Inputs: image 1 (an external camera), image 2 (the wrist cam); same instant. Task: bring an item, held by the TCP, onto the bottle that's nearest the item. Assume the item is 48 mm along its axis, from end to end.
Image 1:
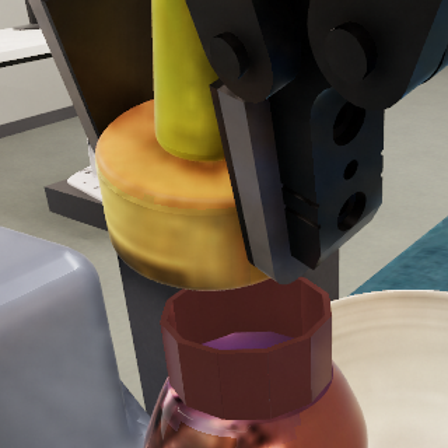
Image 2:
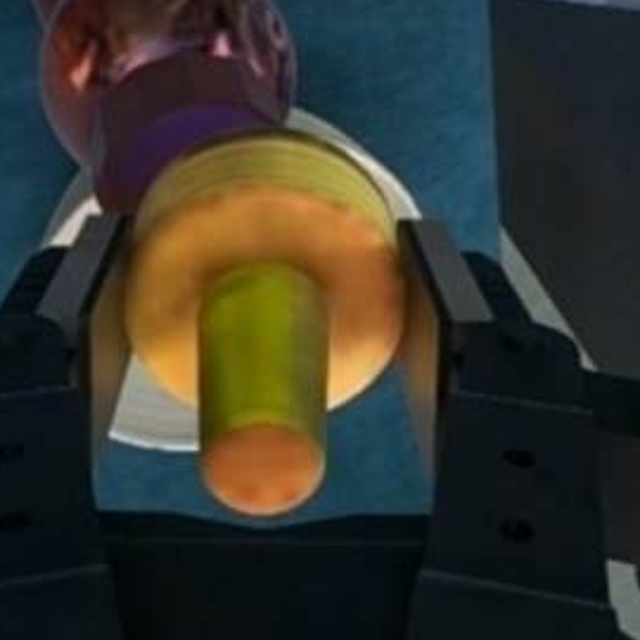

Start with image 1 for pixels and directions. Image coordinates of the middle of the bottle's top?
[245, 307]
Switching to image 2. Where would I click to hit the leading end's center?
[264, 236]
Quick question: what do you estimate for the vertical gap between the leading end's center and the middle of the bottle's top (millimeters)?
15.7
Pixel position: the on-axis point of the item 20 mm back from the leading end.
[263, 316]
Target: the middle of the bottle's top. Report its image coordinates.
[199, 184]
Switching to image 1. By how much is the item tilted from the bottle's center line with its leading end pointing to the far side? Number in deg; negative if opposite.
15
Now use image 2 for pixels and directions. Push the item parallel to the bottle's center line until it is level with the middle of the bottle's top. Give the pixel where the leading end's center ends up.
[244, 177]
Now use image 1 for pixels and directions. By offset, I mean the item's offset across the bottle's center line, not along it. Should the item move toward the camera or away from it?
toward
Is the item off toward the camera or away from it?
away
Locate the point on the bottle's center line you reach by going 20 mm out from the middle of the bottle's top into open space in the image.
[238, 214]
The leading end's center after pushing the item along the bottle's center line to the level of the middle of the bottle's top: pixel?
[220, 296]
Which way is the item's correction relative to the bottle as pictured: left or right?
Right
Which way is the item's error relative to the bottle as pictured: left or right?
Left
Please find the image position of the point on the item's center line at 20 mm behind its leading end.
[208, 134]
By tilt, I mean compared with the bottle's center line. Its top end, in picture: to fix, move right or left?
left
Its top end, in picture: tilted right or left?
right
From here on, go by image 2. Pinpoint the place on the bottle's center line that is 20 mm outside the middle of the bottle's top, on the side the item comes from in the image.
[221, 263]
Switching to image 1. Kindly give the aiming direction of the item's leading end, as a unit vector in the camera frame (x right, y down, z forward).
[0.01, 0.69, 0.72]
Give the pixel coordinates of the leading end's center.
[213, 226]
